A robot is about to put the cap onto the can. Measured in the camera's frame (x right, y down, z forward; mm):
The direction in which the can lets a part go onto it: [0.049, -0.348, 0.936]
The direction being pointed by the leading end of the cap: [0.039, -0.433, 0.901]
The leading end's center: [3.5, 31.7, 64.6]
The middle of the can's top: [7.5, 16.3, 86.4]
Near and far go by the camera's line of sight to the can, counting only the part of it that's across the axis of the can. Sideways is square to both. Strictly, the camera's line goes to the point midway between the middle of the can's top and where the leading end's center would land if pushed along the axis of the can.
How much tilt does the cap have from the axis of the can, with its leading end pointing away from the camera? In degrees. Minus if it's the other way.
-5
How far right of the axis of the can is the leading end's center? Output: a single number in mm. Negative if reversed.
-3.1
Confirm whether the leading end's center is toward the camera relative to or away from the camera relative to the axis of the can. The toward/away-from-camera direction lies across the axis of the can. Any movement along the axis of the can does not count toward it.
Away
